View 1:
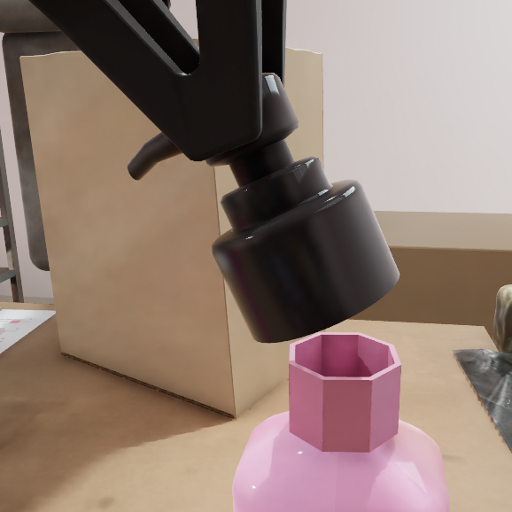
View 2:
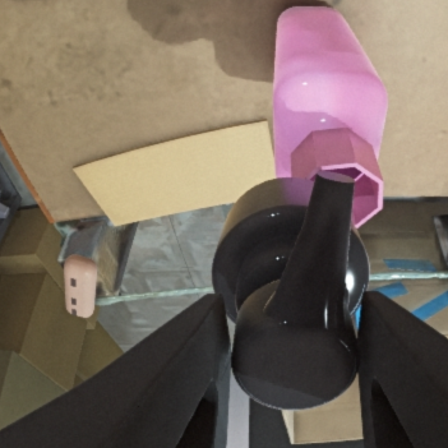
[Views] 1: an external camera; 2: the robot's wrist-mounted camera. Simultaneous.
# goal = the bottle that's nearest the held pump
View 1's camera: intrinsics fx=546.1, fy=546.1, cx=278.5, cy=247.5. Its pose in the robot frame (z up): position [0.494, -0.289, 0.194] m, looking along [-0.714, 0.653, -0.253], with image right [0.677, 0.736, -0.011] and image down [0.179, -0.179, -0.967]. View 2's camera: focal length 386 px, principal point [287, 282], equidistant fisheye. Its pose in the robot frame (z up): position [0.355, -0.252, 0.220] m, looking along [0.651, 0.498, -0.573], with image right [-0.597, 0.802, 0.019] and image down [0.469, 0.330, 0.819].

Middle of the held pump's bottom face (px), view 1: [323, 301]
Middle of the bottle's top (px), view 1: [343, 353]
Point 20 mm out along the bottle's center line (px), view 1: [344, 279]
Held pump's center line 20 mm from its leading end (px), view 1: [287, 220]
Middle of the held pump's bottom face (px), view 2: [288, 240]
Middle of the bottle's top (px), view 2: [338, 199]
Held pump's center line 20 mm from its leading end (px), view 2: [291, 279]
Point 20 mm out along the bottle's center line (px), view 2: [346, 249]
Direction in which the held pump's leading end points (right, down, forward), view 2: [-0.02, -0.51, 0.86]
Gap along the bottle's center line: 0.0198 m
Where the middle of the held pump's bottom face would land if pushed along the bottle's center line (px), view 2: [287, 191]
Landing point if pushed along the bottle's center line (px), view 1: [323, 382]

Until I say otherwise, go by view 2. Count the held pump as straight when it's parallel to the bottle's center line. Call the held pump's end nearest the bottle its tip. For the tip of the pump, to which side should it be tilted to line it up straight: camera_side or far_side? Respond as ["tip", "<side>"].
["tip", "camera_side"]

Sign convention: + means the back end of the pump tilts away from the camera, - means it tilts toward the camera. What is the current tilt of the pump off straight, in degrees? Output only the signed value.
-24

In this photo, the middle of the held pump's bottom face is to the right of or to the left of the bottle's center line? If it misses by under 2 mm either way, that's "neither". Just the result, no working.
Left

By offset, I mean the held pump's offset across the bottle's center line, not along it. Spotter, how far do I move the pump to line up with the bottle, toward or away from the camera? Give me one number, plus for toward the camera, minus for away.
-5.3 mm
